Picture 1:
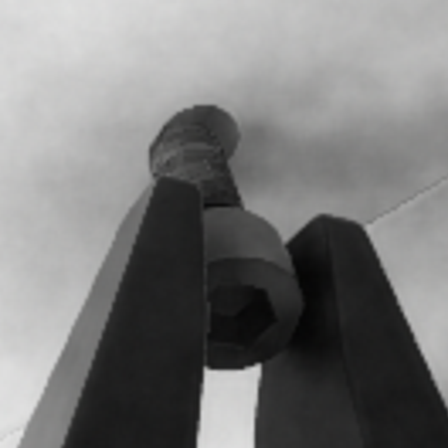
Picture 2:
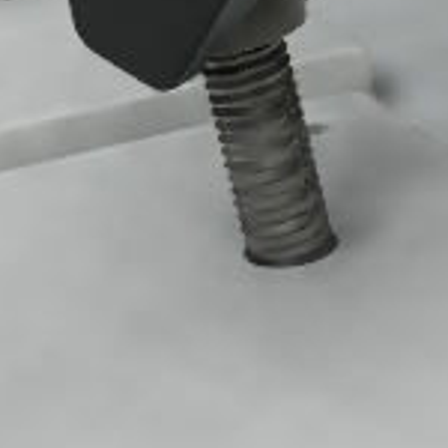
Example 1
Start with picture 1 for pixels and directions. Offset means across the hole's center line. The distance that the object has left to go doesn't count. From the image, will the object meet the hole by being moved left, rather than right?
No
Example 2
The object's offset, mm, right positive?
-2.0 mm
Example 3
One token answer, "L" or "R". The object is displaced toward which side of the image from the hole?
L
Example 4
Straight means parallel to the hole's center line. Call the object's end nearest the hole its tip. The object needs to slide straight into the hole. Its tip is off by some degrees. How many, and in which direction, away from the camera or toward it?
6 degrees, away from the camera.
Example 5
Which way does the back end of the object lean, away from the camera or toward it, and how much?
Toward the camera, 6 degrees.
